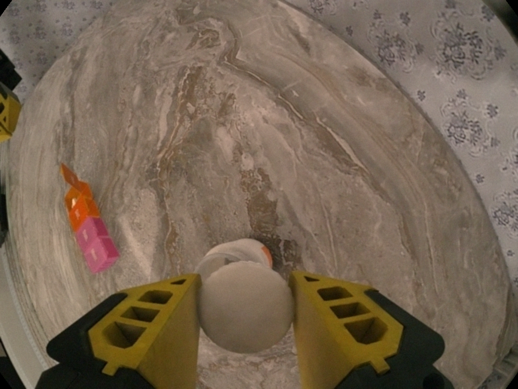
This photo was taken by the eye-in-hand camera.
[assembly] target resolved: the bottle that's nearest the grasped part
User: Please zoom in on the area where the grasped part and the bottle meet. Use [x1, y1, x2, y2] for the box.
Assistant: [140, 169, 360, 389]
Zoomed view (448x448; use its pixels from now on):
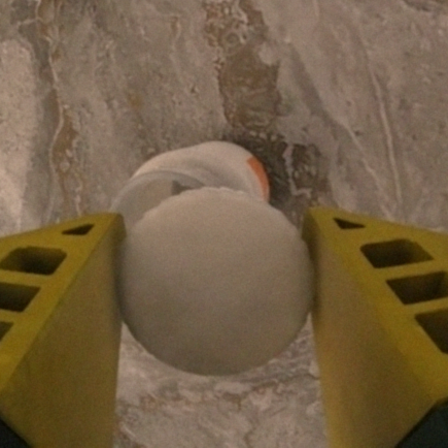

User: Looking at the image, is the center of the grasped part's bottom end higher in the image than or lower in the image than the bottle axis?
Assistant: Lower

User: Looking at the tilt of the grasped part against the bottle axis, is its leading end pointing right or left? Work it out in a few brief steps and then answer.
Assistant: Leading end at (214, 273)
10 mm back along its center line: (214, 282)
If it were straight, that would be at (205, 289)
The difference has a component of 8.5 px right
At about 4.69 px/mm, that's 8.5 / 4.69 = 1.8 mm
Its tail end leans asin(1.8 / 10) = 10° that way, so its leading end points left
=> Left

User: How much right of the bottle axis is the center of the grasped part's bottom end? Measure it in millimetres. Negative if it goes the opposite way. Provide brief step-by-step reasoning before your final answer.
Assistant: Leading end at (214, 273), bottle at (166, 236)
Gap along the axis ≈ 12.1 mm
Pushed straight on, it lands at (223, 258)
Its miss has a component of 56.6 px right
Scale that way ≈ 3.76 px/mm
Offset = 56.6 / 3.76 = 15.1 mm
=> 15.1

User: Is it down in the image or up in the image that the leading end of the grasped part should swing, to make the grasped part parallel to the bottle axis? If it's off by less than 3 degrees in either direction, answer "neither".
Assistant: Up
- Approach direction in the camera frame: [0.13, 0.15, 0.98]
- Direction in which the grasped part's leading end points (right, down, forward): [-0.05, 0.30, 0.95]
